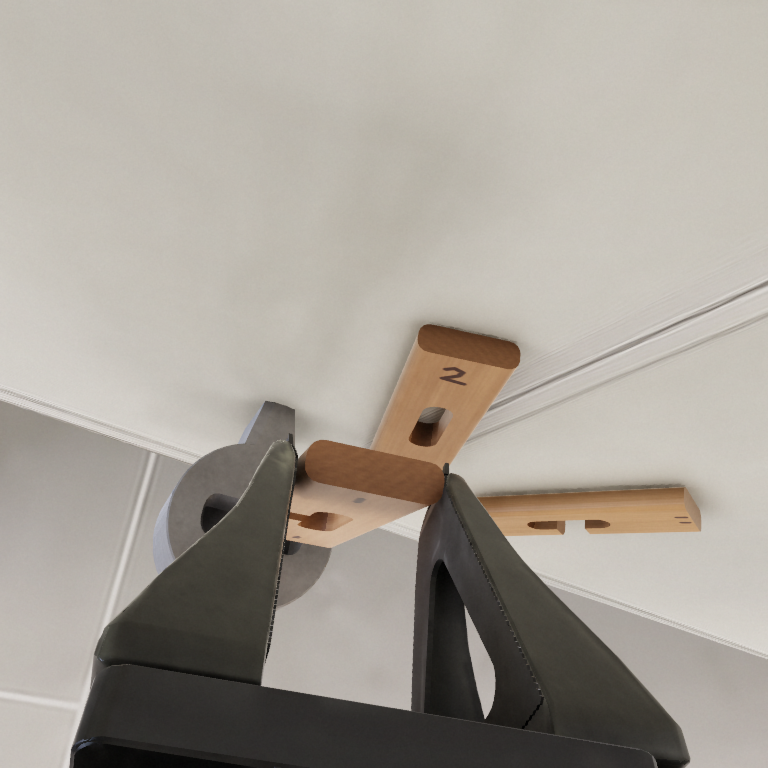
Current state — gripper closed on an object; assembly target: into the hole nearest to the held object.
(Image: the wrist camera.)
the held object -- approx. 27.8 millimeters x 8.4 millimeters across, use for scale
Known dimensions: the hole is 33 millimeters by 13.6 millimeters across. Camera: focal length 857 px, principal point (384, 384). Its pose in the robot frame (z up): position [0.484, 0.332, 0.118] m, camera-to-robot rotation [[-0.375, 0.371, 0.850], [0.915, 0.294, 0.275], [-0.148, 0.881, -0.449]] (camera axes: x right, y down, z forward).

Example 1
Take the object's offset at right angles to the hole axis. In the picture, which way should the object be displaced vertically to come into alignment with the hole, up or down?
Up
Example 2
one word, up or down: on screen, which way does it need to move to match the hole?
up
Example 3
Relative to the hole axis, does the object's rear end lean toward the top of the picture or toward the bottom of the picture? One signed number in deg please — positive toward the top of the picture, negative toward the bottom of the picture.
-7
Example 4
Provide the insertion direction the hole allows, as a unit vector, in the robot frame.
[1.00, 0.00, 0.00]
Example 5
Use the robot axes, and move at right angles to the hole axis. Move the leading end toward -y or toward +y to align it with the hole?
-y
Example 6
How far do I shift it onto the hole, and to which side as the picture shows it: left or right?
7.1 mm to the left
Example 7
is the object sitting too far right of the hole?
yes
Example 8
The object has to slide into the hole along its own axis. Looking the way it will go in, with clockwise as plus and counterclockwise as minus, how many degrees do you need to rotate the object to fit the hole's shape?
+3°
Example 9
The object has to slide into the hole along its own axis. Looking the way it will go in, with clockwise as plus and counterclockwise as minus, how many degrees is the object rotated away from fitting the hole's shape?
-3°
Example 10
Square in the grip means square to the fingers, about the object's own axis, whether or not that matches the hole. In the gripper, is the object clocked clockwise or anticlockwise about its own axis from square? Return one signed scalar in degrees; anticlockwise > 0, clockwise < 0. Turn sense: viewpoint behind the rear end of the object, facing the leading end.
0
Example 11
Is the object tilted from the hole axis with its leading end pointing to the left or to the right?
Right
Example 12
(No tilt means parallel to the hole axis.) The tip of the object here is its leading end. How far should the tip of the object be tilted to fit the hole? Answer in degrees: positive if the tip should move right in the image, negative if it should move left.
-6°
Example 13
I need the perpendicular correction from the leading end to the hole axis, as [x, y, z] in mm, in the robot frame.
[0.0, -7.8, -3.8]
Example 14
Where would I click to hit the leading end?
(294, 526)
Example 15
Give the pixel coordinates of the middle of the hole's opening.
(253, 524)
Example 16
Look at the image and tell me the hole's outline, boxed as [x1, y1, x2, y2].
[201, 493, 304, 554]
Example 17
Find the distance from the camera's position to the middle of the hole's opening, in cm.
27.4 cm
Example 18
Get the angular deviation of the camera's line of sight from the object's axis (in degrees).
12°
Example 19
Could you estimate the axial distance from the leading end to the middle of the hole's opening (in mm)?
21.4 mm
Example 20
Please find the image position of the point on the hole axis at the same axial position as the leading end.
(271, 507)
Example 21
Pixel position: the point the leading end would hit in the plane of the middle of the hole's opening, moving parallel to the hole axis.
(274, 542)
